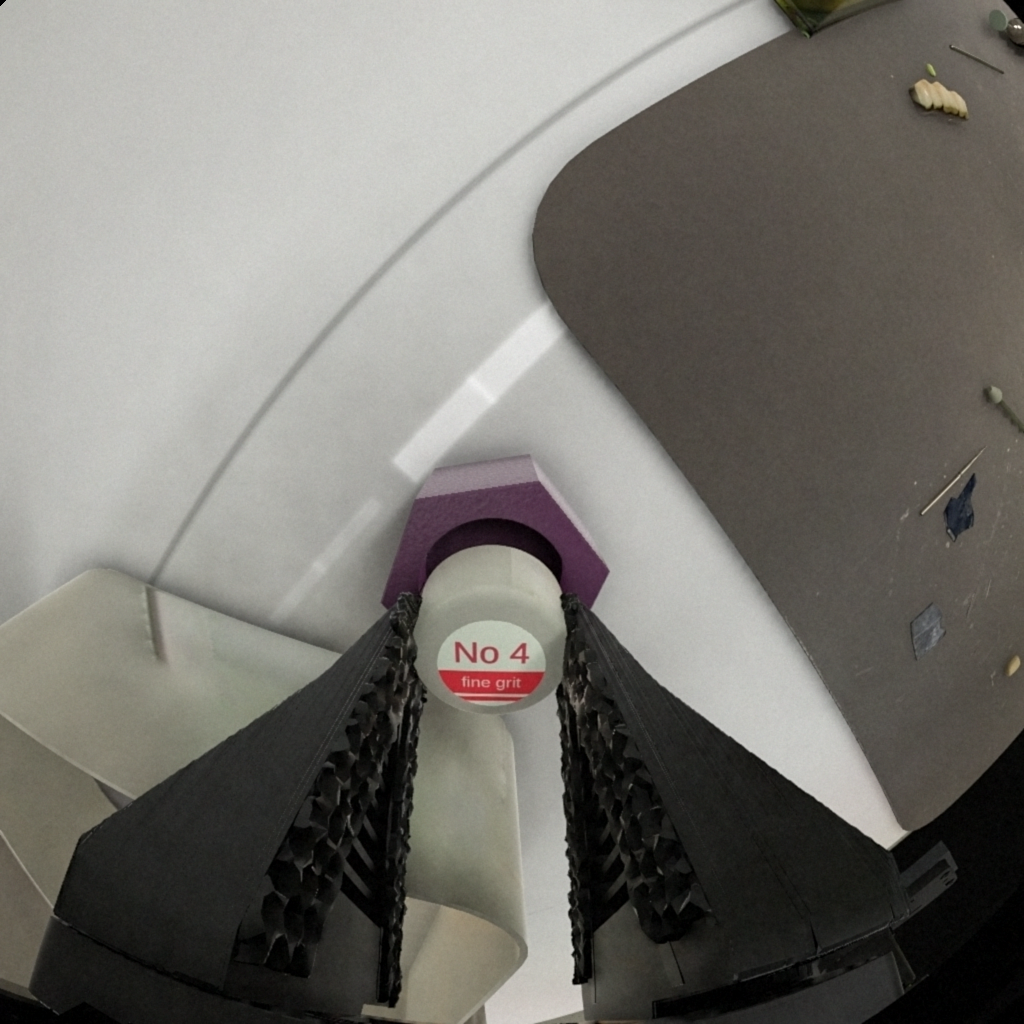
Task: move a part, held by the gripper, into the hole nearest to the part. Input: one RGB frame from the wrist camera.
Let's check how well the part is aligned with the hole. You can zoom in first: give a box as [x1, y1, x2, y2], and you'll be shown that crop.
[330, 440, 610, 720]
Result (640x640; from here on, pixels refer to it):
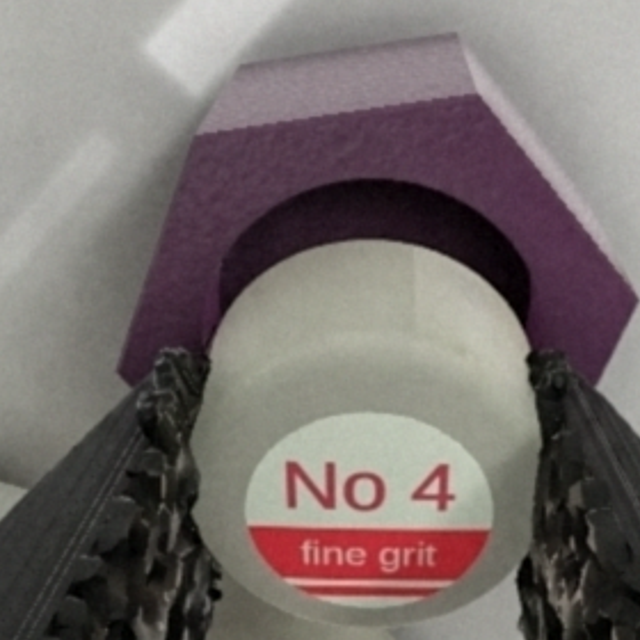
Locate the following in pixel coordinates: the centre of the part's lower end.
(370, 387)
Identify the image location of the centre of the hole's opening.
(373, 342)
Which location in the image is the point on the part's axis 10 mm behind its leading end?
(368, 447)
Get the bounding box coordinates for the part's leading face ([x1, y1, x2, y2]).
[208, 238, 532, 516]
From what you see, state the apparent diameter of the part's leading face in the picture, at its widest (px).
324 px
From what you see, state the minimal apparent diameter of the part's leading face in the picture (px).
276 px
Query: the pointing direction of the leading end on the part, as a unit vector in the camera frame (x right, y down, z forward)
[-0.02, -0.34, 0.94]
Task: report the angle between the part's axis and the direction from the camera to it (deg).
31 degrees
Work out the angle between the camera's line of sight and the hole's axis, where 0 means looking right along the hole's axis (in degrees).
25 degrees
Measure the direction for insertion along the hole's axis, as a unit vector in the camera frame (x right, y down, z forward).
[-0.02, -0.28, 0.96]
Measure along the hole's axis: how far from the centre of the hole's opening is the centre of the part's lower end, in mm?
2.6 mm
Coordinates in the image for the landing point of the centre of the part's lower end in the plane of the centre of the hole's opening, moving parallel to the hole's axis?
(371, 375)
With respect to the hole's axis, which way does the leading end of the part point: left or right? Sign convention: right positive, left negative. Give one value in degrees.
0
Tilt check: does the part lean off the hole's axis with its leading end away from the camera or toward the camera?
Toward
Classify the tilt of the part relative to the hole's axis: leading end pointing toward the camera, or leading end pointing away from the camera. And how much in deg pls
Toward, 4 degrees
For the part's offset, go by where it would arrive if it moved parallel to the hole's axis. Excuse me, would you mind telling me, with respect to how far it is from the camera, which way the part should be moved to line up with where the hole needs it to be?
Nearer the camera
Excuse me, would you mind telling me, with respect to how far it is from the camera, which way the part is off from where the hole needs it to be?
Too far from the camera
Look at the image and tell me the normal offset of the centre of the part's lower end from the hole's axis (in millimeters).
3.5 mm
